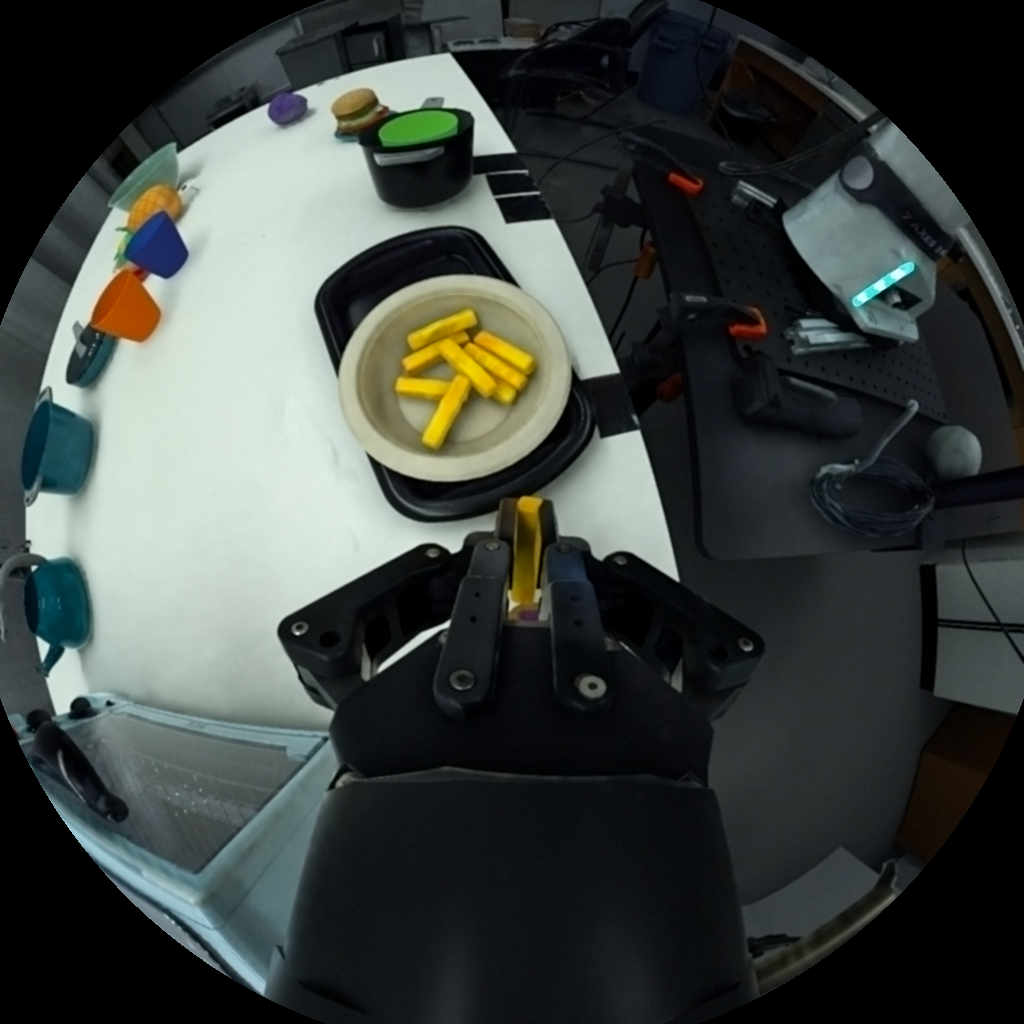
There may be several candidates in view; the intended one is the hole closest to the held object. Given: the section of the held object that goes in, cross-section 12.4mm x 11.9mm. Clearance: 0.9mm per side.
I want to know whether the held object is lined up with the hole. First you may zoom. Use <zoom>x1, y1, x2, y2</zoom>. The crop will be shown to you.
<zoom>410, 520, 590, 700</zoom>
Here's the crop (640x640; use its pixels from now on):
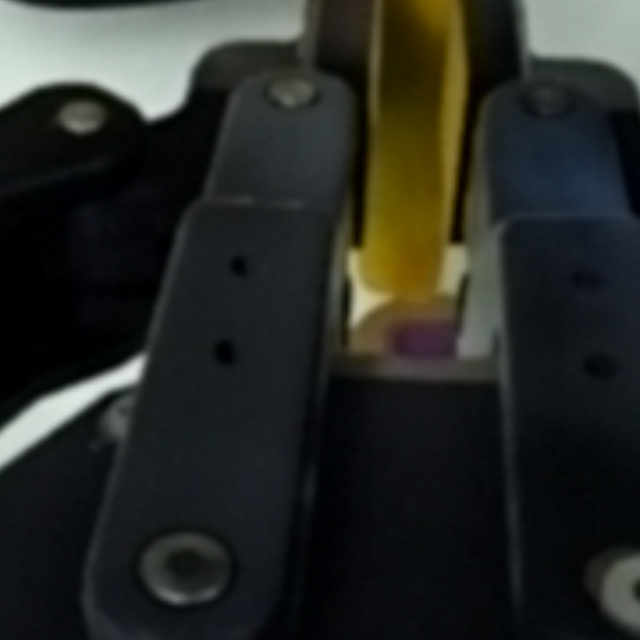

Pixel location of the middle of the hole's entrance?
(442, 357)

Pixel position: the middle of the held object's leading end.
(402, 278)

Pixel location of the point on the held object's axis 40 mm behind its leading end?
(423, 31)

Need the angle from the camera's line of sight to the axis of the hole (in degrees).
45 degrees

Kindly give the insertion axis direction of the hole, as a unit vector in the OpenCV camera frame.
[-0.06, 0.88, 0.48]

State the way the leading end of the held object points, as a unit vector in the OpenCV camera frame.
[-0.05, 0.88, 0.47]

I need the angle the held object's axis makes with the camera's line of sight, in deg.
49 degrees

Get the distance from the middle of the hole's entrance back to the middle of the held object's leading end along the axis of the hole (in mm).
19 mm

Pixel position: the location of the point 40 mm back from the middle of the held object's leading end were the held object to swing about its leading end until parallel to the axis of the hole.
(427, 32)

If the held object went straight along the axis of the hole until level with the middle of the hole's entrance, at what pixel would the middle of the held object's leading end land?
(392, 374)

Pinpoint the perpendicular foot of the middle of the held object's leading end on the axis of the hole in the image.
(455, 262)

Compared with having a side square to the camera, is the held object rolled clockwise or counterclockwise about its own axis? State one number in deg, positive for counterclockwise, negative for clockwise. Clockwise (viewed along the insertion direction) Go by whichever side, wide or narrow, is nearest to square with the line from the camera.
-11

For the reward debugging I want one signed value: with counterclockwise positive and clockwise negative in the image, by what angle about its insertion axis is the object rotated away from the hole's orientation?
-16°

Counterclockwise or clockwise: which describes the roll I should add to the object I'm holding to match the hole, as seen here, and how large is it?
Counterclockwise, 16°.

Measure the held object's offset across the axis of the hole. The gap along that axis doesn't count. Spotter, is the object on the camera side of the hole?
Yes

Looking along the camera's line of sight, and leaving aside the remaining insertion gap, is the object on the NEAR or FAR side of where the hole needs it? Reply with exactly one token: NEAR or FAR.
NEAR

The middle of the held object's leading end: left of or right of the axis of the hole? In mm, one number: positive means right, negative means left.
-7

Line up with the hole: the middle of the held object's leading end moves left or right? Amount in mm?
right, 7 mm
